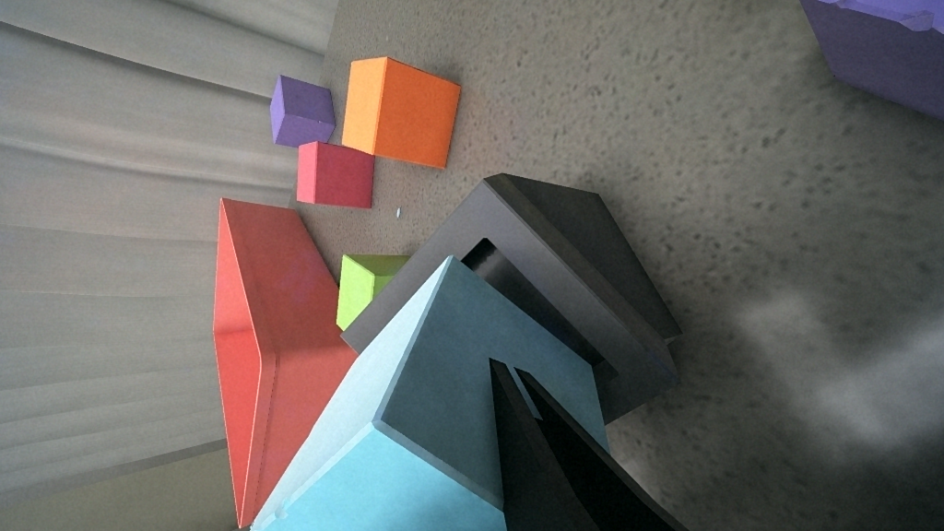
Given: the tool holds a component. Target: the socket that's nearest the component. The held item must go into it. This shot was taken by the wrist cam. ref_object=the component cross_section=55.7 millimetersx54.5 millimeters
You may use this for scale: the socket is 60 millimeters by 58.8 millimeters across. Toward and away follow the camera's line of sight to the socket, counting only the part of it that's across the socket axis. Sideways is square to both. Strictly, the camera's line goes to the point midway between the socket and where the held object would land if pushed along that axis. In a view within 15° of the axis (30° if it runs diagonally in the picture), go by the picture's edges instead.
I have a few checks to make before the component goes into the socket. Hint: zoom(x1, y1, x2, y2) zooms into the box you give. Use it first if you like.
zoom(280, 60, 740, 520)
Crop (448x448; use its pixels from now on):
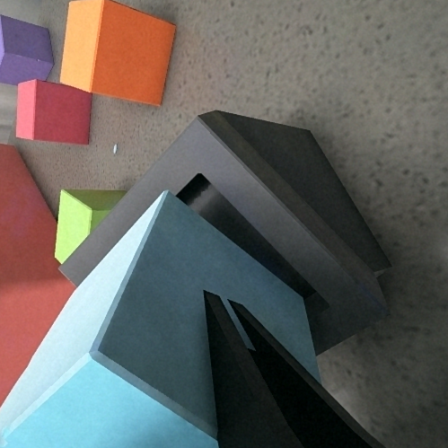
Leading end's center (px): x=182, y=294
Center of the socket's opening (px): x=203, y=288
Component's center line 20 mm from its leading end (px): x=172, y=341
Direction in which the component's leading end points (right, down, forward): [0.14, -0.44, 0.89]
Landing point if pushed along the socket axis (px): x=189, y=282
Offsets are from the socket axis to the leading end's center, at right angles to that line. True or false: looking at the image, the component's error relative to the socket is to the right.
False
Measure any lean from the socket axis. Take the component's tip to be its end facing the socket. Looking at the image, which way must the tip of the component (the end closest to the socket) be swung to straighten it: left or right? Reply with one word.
right
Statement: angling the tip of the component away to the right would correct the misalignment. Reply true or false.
true
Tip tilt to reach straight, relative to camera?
4° away from the camera.
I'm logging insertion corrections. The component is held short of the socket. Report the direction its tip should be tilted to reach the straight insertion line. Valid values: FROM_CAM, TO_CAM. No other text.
FROM_CAM
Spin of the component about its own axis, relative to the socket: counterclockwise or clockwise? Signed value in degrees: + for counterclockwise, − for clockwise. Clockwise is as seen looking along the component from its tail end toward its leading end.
2
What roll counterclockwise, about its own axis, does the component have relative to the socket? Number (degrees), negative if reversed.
2
